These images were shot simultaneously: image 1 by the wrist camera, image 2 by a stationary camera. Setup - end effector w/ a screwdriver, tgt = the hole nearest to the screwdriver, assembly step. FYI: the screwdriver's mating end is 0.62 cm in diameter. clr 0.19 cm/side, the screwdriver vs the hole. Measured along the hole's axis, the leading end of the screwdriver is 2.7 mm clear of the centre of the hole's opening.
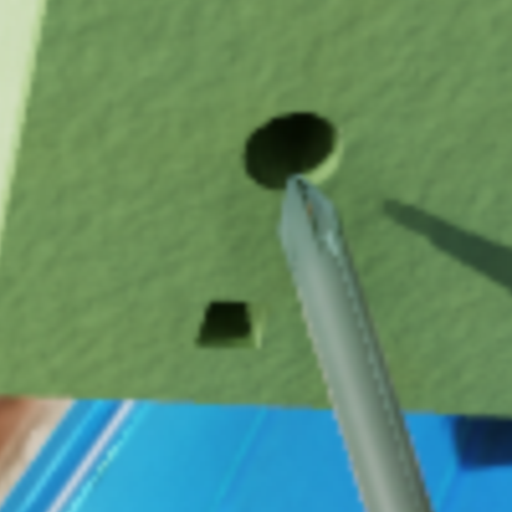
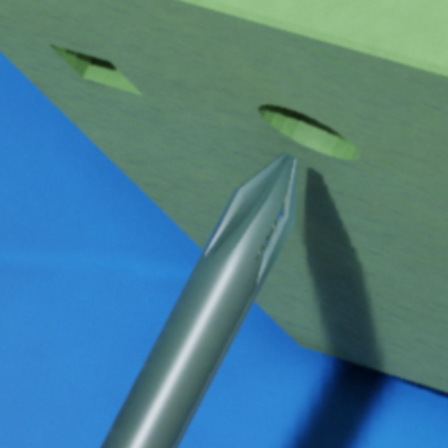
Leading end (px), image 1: (295, 178)
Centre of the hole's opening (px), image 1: (293, 152)
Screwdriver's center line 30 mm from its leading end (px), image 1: (381, 450)
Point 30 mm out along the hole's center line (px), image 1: (367, 408)
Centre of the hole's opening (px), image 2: (309, 132)
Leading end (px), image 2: (290, 156)
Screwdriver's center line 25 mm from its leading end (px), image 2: (161, 404)
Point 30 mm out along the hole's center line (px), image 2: (164, 429)
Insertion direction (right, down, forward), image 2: [0.43, -0.87, 0.23]
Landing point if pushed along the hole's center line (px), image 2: (303, 129)
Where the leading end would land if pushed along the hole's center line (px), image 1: (288, 155)
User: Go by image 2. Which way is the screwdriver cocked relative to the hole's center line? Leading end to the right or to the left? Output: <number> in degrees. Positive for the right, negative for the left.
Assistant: 1
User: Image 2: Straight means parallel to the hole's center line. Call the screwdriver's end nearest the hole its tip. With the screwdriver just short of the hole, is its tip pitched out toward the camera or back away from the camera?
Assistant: Out toward the camera
